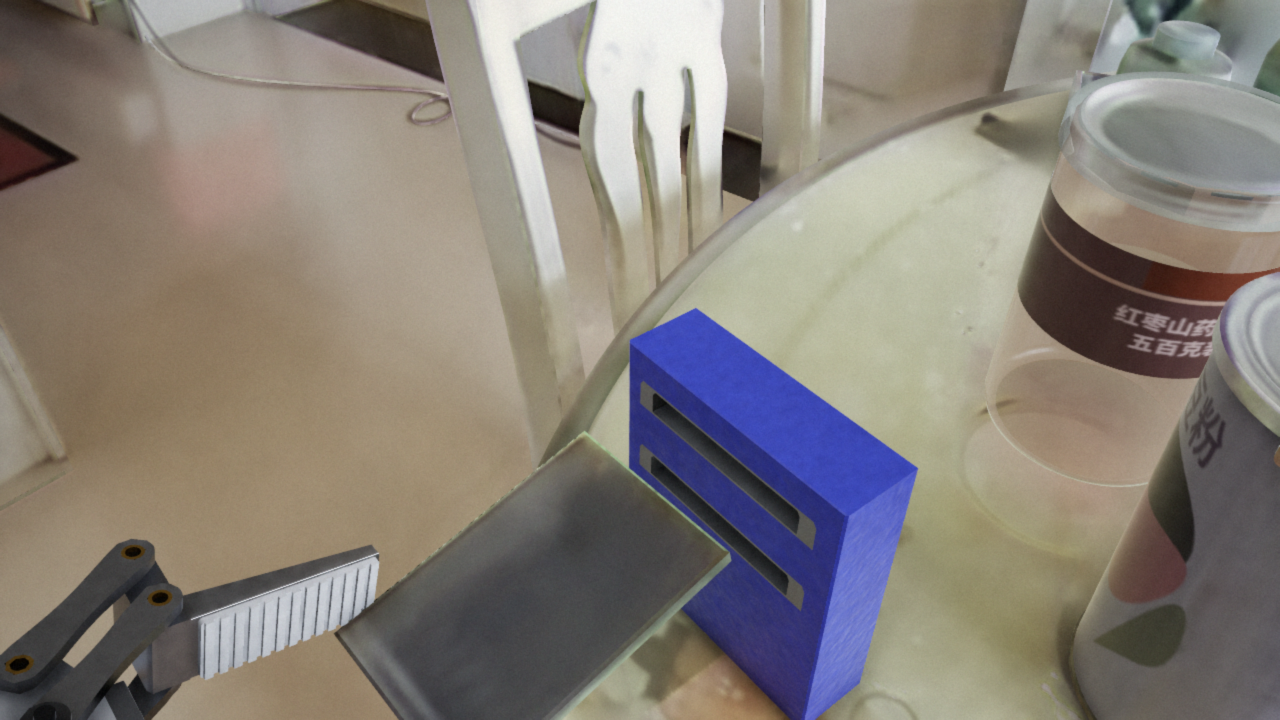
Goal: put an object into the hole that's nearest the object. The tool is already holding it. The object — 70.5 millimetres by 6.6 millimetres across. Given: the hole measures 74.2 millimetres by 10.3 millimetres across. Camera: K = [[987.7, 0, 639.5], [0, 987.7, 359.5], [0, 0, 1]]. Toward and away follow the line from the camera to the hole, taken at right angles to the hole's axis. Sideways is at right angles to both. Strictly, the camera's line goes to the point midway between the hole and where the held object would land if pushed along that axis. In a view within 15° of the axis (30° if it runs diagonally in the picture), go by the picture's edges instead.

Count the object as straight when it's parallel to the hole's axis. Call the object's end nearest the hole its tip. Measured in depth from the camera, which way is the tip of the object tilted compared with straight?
Toward the camera
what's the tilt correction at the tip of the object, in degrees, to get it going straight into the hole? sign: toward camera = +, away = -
-9°
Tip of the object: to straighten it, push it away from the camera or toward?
Away
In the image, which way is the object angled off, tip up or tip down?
Tip up
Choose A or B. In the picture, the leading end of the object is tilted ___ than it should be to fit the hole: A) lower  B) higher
B
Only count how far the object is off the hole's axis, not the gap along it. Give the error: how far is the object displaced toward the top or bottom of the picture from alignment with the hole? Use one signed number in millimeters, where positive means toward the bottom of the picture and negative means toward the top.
-2 mm
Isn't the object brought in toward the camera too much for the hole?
Yes
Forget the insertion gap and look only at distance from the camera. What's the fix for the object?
Move it away from the camera.
